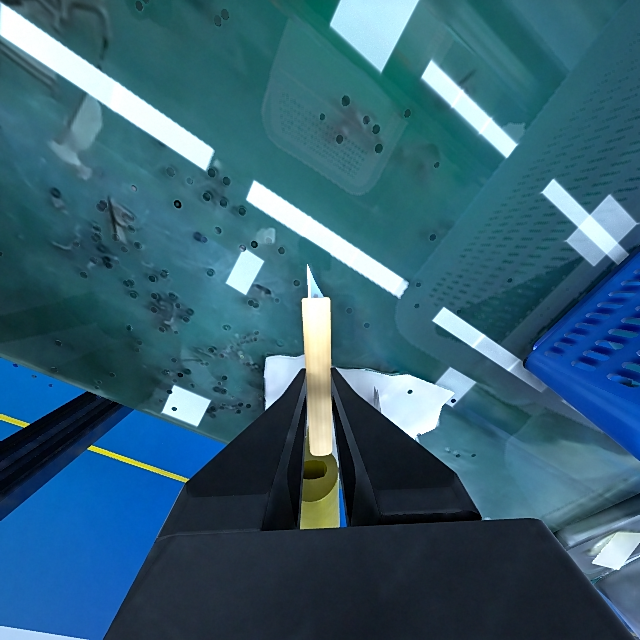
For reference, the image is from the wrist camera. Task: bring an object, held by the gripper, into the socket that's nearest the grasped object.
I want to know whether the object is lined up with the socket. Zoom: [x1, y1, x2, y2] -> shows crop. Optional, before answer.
[240, 360, 380, 500]
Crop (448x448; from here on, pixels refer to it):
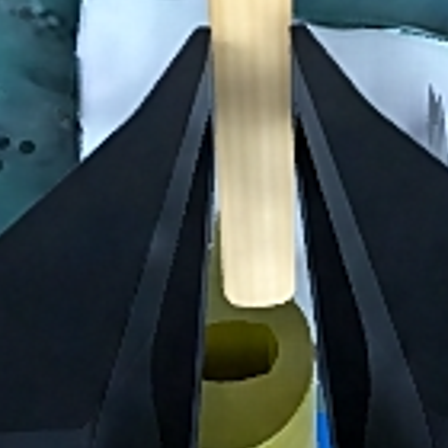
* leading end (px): [259, 295]
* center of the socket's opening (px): [229, 350]
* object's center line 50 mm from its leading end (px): [252, 82]
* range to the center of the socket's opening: 16.0 cm
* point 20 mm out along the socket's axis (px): [223, 280]
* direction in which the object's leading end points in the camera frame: [0.03, 0.97, 0.23]
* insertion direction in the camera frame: [0.05, 0.95, 0.32]
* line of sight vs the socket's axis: 33.0°
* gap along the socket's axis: 1.2 cm
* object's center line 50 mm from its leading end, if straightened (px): [246, 96]
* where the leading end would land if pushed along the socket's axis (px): [262, 333]
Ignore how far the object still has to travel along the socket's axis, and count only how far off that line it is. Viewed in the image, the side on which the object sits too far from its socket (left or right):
Right
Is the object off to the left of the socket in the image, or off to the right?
It's off to the right.
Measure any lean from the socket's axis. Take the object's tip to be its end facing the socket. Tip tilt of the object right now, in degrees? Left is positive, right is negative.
+1.6°
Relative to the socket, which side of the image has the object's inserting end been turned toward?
Left
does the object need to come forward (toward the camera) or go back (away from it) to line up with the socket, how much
forward, 2 mm
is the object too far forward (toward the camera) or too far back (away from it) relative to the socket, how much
too far back, 2 mm
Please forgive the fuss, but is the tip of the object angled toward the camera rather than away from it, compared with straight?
Yes
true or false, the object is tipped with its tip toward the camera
true
